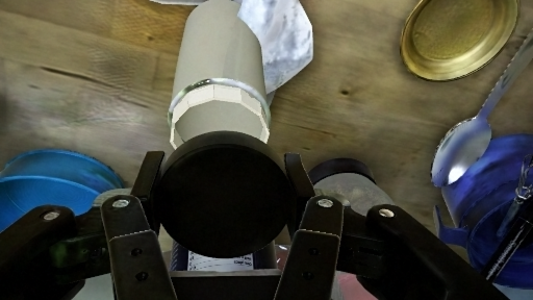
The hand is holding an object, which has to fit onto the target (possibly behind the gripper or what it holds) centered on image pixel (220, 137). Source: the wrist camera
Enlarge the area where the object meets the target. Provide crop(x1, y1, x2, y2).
crop(80, 10, 330, 260)
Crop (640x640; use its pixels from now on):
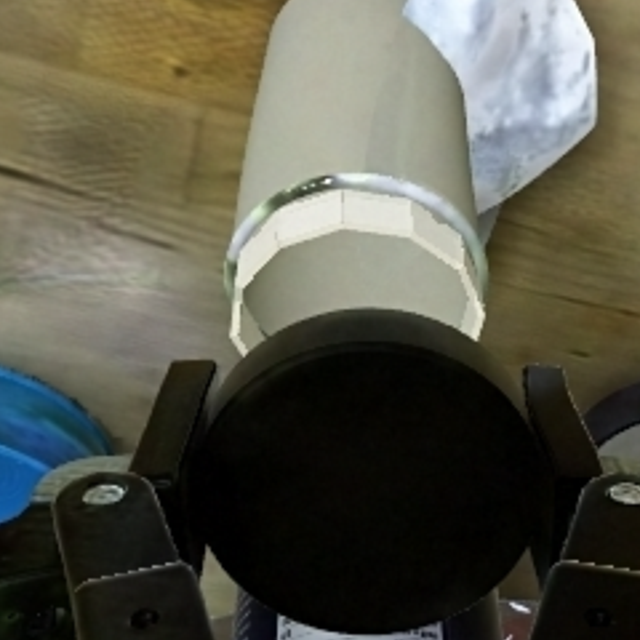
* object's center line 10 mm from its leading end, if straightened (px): (371, 504)

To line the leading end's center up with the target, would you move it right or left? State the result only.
left

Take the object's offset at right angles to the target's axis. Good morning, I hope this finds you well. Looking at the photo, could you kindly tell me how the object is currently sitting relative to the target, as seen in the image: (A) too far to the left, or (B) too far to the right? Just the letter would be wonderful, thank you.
B
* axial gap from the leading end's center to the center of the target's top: 30 mm
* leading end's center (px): (370, 455)
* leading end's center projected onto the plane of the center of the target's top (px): (369, 327)
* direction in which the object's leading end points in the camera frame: [-0.09, -0.43, 0.90]
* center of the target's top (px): (358, 326)

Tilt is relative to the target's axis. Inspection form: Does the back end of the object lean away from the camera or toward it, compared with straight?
The back end leans 17° toward the camera.

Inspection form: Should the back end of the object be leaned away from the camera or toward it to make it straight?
The back end should be leaned 17° away from the camera.

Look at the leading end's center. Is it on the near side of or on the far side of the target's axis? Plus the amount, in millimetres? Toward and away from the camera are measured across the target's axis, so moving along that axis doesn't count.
0 mm
